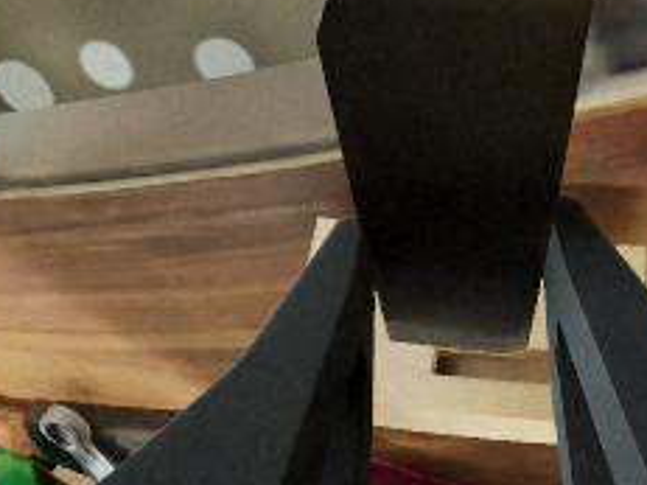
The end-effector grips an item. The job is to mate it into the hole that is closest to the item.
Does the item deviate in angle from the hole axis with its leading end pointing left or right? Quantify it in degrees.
1.3° left
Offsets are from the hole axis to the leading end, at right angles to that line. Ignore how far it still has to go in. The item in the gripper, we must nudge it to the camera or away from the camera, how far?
Away from the camera, 5.2 mm.
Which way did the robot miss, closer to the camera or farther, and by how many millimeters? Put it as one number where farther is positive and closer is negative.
-5.2 mm
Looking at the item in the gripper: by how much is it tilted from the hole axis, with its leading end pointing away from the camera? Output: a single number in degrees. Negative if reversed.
0.4
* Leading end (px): (459, 331)
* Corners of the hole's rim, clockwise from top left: (435, 339), (551, 349), (548, 384), (429, 373)
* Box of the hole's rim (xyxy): [429, 339, 551, 384]
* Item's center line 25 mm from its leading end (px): (458, 272)
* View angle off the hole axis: 17.2°
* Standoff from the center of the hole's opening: 34.2 mm
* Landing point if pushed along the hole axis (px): (464, 389)
